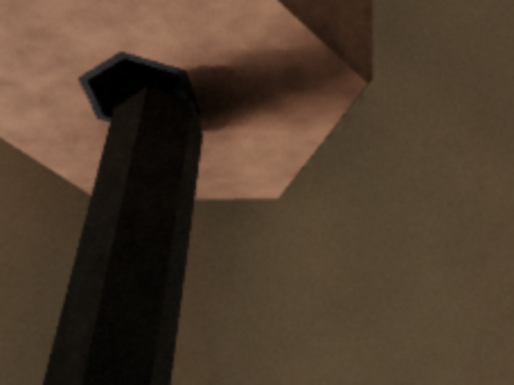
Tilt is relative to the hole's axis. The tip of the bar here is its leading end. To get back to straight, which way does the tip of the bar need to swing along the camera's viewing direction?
Toward the camera
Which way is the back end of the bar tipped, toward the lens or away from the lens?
Toward the lens
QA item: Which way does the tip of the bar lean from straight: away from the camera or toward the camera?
The tip leans 10.4° away from the camera.
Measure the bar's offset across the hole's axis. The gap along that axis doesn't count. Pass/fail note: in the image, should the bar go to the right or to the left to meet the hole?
To the left
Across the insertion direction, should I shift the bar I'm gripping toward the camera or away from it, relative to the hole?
I should shift it toward the camera.
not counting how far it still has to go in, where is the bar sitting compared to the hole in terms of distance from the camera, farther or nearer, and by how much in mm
farther, 1.4 mm
